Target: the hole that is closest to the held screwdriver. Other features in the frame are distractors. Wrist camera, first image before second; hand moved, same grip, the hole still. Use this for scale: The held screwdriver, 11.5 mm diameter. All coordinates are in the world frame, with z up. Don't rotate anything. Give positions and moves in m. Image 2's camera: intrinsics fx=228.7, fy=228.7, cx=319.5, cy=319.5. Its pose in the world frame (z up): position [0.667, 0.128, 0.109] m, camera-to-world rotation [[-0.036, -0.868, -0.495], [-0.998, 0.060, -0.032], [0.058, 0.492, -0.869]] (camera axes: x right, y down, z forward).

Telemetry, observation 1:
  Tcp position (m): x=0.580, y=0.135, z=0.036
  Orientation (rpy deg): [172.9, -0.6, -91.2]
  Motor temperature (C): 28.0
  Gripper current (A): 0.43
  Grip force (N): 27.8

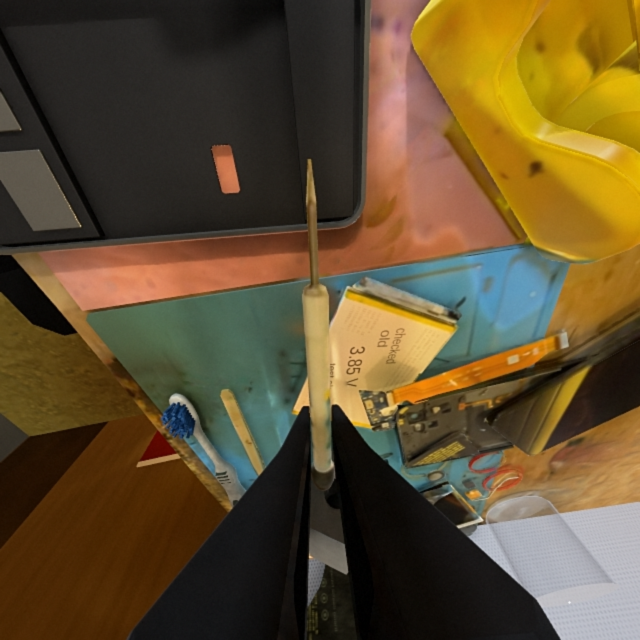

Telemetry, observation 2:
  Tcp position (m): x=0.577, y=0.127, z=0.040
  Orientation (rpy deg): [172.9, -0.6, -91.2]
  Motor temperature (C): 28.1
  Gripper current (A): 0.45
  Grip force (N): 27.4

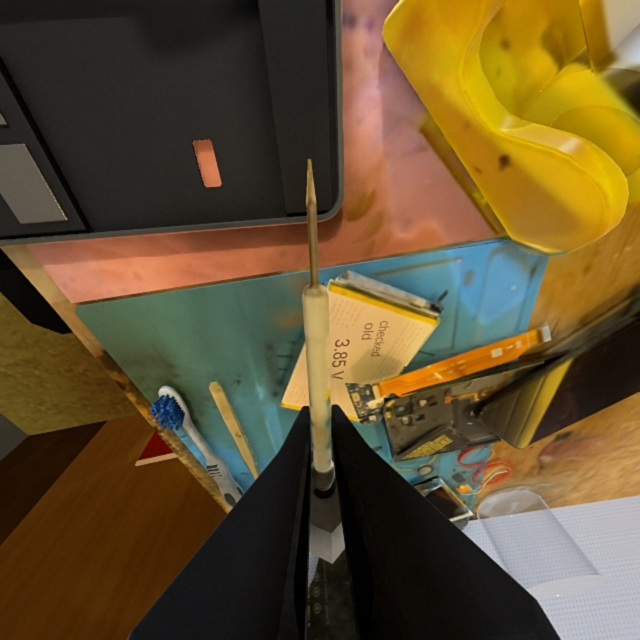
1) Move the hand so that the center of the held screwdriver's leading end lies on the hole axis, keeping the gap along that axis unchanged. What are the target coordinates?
x=0.577, y=0.127, z=0.029
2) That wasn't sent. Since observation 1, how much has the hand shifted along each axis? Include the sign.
x=-0.003, y=-0.008, z=0.004
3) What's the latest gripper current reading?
0.45 A
